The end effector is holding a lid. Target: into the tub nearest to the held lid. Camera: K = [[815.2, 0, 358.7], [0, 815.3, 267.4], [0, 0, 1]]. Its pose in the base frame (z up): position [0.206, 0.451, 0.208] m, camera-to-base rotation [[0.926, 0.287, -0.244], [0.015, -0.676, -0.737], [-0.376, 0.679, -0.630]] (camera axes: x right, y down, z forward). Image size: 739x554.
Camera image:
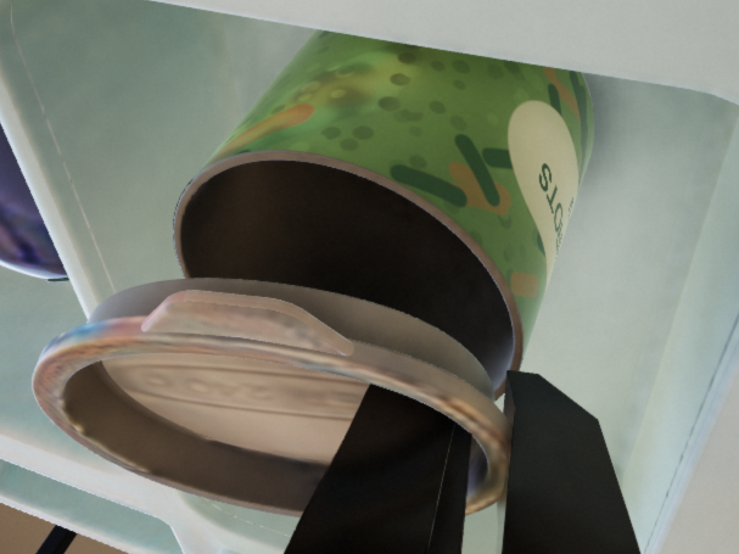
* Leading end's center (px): (289, 381)
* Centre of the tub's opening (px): (338, 305)
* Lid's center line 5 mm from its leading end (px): (281, 414)
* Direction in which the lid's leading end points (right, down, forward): [0.15, -0.83, 0.54]
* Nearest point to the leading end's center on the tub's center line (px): (279, 411)
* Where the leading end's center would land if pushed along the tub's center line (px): (350, 272)
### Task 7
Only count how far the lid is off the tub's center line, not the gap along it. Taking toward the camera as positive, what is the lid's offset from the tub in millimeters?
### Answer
9 mm
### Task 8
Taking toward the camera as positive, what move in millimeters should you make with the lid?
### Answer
-9 mm
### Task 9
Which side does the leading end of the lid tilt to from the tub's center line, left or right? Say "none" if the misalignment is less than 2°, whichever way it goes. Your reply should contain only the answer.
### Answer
Left
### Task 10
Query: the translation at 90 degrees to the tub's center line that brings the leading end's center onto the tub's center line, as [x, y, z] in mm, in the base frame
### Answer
[-2.1, -8.9, 0.0]
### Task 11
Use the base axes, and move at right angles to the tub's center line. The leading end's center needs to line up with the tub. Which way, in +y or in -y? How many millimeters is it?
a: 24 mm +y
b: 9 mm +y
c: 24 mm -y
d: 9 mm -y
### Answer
d
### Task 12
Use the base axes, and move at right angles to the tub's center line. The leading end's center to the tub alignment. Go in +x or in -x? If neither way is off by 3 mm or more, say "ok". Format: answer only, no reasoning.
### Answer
ok
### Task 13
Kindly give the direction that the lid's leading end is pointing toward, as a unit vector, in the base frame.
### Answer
[-0.23, 0.17, -0.96]
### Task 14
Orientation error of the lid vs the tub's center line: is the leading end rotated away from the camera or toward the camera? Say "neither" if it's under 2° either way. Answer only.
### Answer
Toward
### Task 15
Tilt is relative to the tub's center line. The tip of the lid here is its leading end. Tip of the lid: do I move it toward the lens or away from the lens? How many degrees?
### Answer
Away from the lens, 5.2°
